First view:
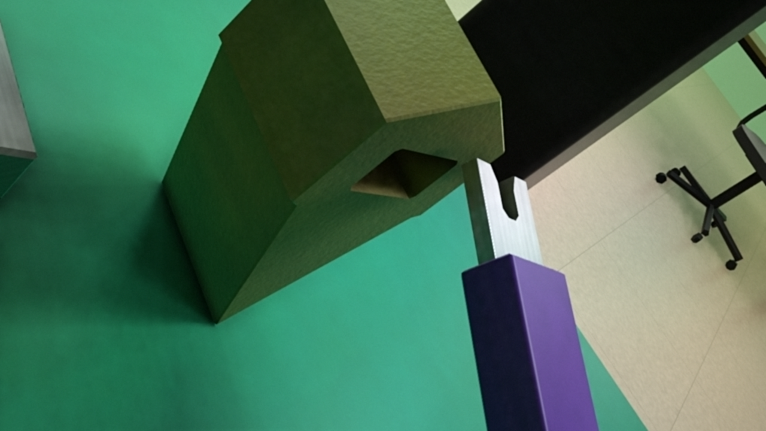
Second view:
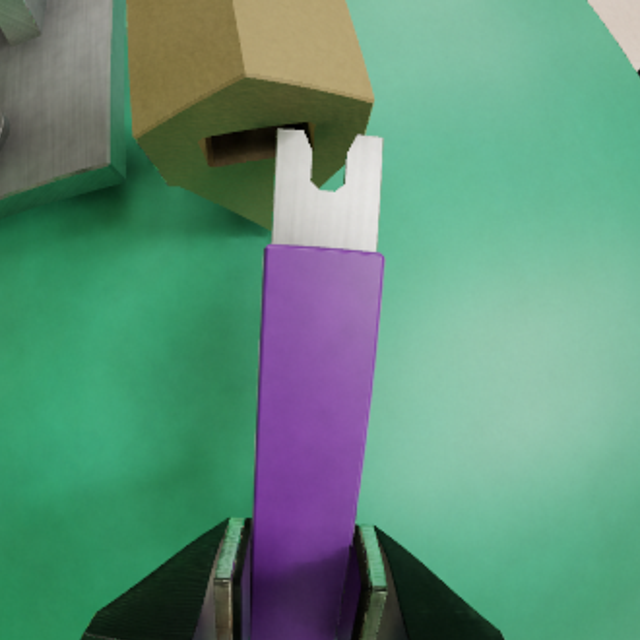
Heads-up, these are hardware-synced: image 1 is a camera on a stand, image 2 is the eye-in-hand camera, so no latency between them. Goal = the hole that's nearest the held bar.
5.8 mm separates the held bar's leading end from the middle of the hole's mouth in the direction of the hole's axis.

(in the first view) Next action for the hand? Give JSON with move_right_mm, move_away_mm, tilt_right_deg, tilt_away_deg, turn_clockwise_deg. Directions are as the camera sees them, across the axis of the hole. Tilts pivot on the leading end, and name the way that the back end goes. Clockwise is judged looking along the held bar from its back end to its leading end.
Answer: {"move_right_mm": -15.7, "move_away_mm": -6.5, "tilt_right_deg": 16, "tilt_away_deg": 5, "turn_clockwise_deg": 1}

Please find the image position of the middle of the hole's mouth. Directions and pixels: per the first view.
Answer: (405, 175)

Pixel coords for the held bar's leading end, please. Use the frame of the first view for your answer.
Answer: (494, 173)

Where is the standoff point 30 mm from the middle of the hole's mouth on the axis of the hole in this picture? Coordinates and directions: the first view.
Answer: (473, 308)

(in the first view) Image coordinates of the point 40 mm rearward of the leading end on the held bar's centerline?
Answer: (531, 368)

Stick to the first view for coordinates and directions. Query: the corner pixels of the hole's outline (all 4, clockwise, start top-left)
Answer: (347, 190), (399, 147), (460, 161), (411, 199)

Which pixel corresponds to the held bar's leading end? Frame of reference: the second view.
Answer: (329, 134)

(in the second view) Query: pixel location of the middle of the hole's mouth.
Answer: (258, 145)

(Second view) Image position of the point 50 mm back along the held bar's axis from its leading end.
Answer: (312, 407)

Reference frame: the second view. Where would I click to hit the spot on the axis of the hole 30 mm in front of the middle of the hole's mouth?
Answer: (280, 284)

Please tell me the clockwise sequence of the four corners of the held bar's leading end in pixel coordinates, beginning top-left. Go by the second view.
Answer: (276, 128), (383, 137), (380, 142), (277, 134)

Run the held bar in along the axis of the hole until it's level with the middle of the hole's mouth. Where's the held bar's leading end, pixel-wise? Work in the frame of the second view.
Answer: (324, 108)

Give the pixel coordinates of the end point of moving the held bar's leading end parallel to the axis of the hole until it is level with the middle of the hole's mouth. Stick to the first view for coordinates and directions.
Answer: (481, 149)

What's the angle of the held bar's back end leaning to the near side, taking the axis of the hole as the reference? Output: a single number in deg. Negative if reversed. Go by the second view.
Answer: -12

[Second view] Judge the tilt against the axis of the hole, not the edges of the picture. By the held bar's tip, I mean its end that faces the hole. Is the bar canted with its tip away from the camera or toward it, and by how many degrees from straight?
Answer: Tip toward the camera, 12°
